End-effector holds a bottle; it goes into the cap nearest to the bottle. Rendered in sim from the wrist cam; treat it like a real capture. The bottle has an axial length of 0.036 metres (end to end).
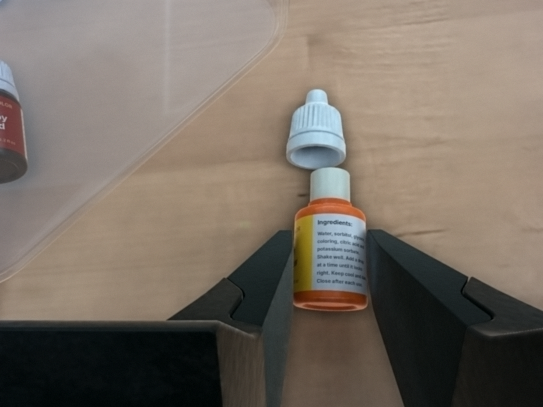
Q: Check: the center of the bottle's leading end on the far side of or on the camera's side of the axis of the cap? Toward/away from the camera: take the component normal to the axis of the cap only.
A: camera's side
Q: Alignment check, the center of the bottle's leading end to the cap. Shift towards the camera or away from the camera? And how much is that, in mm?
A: away, 1.8 mm
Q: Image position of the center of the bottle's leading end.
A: (330, 175)
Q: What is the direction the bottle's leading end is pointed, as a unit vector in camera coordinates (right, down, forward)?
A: [0.05, -0.94, 0.35]
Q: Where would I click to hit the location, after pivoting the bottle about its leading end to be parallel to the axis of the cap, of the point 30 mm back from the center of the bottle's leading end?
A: (329, 283)
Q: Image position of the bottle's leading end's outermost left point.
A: (310, 175)
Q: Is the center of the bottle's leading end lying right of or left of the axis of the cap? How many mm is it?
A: right, 4.1 mm
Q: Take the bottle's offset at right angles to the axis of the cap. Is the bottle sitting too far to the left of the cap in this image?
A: No
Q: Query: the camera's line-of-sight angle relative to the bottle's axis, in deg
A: 66 degrees
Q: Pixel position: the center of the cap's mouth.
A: (315, 157)
